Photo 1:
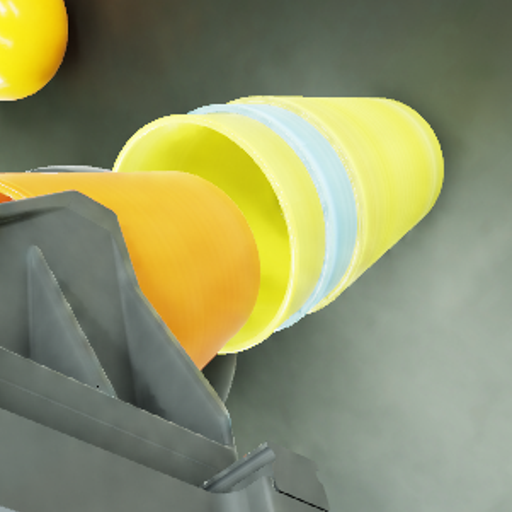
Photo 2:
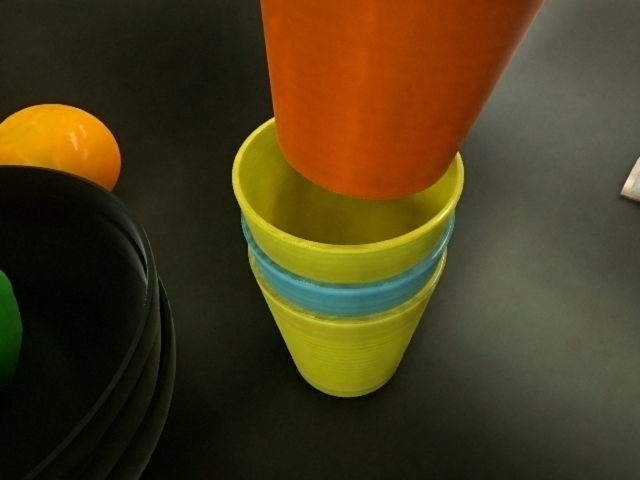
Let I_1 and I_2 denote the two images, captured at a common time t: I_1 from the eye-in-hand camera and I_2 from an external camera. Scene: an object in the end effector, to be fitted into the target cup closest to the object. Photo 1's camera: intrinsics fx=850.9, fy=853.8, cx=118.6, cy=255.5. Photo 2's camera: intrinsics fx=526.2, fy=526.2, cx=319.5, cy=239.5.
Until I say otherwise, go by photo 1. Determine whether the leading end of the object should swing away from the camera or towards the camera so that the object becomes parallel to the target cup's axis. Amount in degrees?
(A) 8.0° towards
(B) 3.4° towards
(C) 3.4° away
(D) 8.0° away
A

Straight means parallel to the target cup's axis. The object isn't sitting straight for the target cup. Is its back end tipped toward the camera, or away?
Toward

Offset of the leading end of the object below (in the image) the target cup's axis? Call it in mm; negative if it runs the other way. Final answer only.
5.2

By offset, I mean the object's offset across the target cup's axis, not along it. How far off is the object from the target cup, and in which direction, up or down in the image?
5.2 mm down

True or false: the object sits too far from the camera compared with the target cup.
False

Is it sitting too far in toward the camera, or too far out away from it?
Too far in toward the camera
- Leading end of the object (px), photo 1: (183, 260)
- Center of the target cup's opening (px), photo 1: (192, 238)
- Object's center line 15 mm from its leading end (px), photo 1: (154, 271)
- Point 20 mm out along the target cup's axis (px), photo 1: (150, 254)
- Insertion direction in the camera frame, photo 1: [0.70, -0.26, 0.66]
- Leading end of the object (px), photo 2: (363, 143)
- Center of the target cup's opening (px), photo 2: (346, 164)
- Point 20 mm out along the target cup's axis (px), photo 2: (347, 114)
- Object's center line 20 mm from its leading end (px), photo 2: (374, 87)
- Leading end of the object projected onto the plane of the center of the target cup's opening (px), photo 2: (362, 172)
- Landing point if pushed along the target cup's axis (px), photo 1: (208, 249)
